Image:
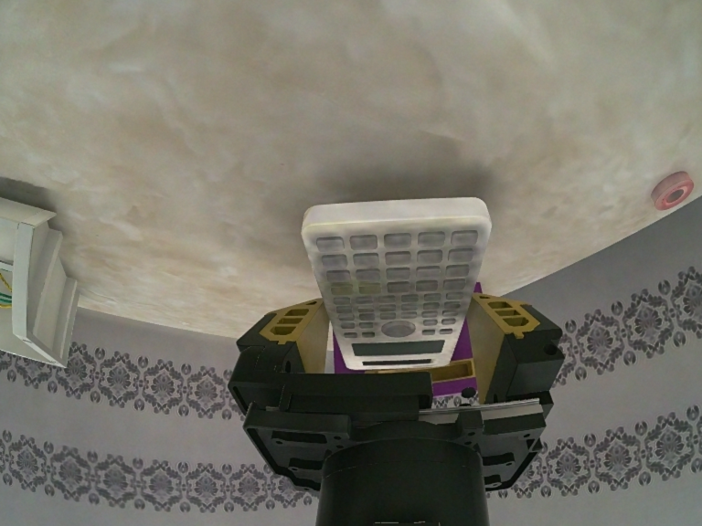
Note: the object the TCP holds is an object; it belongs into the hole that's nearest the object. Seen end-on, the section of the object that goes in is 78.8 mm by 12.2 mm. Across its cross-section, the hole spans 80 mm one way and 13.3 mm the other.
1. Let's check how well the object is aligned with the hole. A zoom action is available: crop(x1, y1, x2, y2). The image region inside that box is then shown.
crop(250, 150, 560, 460)
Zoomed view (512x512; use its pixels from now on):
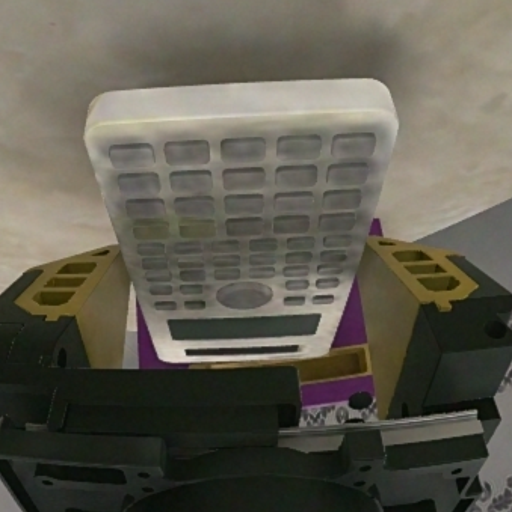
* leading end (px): (243, 349)
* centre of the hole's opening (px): (286, 370)
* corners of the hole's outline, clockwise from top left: (204, 365), (364, 346), (368, 372), (206, 392)
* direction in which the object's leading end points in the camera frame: [0.12, 0.60, 0.79]
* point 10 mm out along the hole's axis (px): (288, 367)
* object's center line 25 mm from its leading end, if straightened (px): (243, 340)
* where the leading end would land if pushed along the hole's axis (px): (243, 354)

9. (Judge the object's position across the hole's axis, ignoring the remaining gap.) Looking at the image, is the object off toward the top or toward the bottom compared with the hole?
It's off toward the top of the image.

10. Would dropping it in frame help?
Yes

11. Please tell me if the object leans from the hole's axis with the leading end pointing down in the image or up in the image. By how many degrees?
11° down

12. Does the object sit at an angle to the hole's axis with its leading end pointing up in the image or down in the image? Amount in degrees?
11° down

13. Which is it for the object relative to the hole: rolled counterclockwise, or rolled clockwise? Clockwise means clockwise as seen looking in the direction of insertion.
clockwise

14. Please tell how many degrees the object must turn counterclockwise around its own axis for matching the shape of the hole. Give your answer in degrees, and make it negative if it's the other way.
4

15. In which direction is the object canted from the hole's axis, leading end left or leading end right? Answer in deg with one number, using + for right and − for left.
-1

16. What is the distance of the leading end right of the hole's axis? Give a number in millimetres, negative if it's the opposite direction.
-20.8
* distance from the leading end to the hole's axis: 22.9 mm
